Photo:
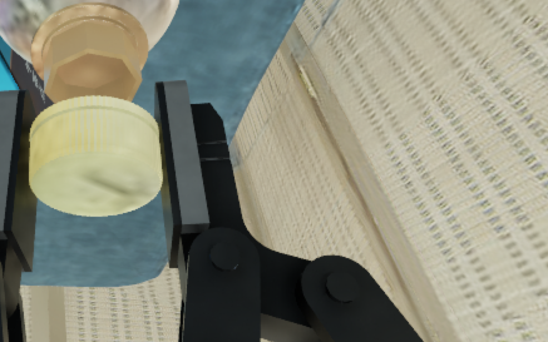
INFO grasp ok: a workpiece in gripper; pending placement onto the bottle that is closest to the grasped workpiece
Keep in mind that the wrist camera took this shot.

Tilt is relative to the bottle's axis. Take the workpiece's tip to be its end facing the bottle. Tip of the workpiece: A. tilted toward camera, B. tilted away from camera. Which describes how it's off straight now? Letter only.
A
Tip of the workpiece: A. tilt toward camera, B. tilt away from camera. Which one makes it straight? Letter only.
B
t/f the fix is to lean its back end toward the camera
true
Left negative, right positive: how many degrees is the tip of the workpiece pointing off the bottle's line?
4°
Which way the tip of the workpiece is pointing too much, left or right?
It points too much to the right.
